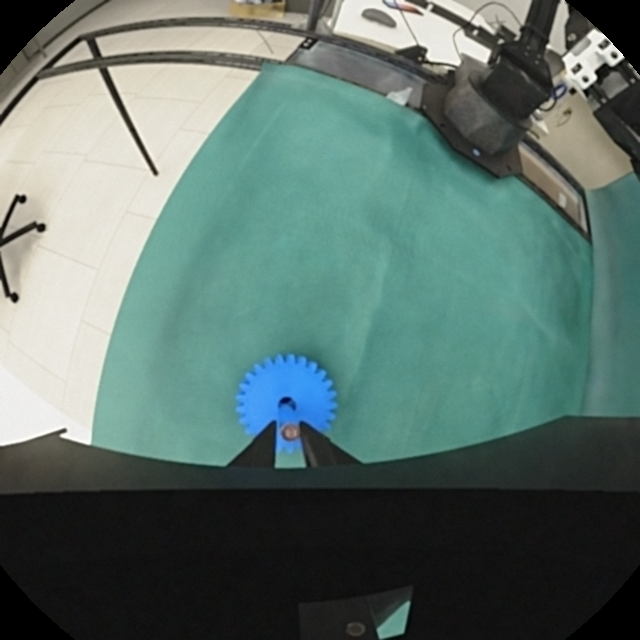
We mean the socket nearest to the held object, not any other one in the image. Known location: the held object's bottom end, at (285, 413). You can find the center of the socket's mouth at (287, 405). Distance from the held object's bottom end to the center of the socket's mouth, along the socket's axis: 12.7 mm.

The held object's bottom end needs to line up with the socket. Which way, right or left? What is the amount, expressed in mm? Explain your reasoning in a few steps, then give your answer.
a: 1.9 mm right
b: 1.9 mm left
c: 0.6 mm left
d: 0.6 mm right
Leading end at (285, 413), socket at (287, 405)
Gap along the axis ≈ 12.7 mm
Pushed straight in, it lands at (284, 409)
Its miss has a component of 2.4 px left
Scale that way ≈ 1.27 px/mm
Offset = 2.4 / 1.27 = 1.9 mm
Answer: a

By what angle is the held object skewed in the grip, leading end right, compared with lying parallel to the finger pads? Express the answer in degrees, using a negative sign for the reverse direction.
-2

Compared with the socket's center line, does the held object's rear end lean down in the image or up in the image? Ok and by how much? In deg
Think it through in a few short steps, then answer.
Leading end at (285, 413)
50 mm back along its center line: (290, 432)
If it were straight, that would be at (290, 431)
The difference has a component of 1.7 px down in the image
At about 1.65 px/mm, that's 1.7 / 1.65 = 1.0 mm
Its rear end leans asin(1.0 / 50) = 1° that way, so its leading end points up in the image
Answer: down, 1°

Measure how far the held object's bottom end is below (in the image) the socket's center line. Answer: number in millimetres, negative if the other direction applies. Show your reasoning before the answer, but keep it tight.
Leading end at (285, 413), socket at (287, 405)
Gap along the axis ≈ 12.7 mm
Pushed straight in, it lands at (284, 409)
Its miss has a component of 4.2 px down in the image
Scale that way ≈ 1.23 px/mm
Offset = 4.2 / 1.23 = 3.4 mm
Answer: 3.4

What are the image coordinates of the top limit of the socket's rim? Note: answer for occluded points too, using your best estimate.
(287, 397)

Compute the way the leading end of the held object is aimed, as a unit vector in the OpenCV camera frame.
[-0.18, 0.10, 0.98]

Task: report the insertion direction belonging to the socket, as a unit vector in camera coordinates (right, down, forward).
[-0.17, 0.12, 0.98]

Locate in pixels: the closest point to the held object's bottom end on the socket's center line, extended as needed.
(288, 408)

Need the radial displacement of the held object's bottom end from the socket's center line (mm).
3.9 mm
